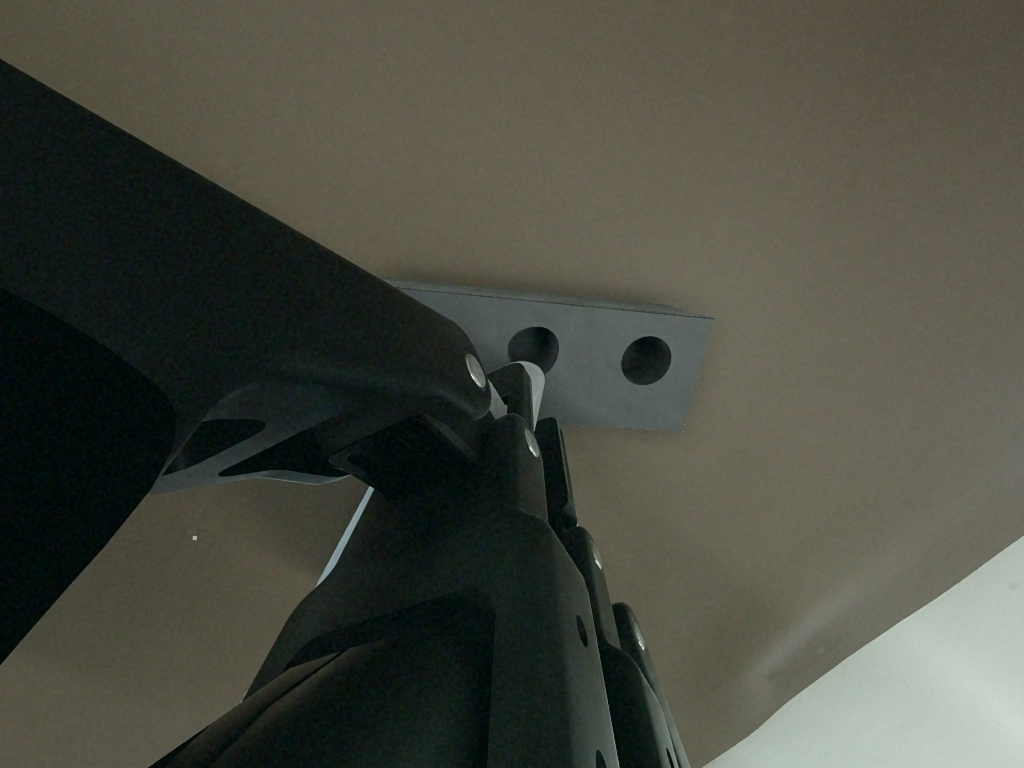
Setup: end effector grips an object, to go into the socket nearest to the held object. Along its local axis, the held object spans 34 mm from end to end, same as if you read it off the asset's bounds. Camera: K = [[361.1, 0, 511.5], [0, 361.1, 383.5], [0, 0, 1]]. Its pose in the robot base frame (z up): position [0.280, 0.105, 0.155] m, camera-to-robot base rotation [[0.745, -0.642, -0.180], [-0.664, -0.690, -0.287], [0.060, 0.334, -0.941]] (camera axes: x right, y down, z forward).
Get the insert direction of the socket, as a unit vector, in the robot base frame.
[0.00, 0.00, -1.00]
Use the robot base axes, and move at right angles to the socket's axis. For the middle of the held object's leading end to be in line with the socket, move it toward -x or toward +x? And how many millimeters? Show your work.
Move to the right ≈ 7.1 mm, along [0.92, -0.38, 0.00]
Move further from the camera ≈ -7.5 mm, along [-0.38, -0.92, 0.00]
x: 7.1 × 0.92 + -7.5 × -0.38 = 9.4 mm
Answer: 9.4 mm +x
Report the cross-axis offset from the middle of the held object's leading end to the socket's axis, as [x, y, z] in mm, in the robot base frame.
[9.4, 4.2, 0.0]
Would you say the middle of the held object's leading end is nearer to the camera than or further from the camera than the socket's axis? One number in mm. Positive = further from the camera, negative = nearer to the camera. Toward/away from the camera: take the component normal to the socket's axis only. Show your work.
Leading end at (521, 381), socket at (533, 351)
Gap along the axis ≈ 3.4 mm
Pushed straight in, it lands at (521, 378)
Its miss has a component of 20.8 px further from the camera
Scale that way ≈ 2.77 px/mm
Offset = 20.8 / 2.77 = 7.5 mm
Answer: 7.5
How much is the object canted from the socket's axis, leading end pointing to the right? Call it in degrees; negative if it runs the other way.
15
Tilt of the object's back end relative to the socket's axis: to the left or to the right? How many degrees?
15° left
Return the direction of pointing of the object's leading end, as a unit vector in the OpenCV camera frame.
[0.16, -0.48, 0.86]
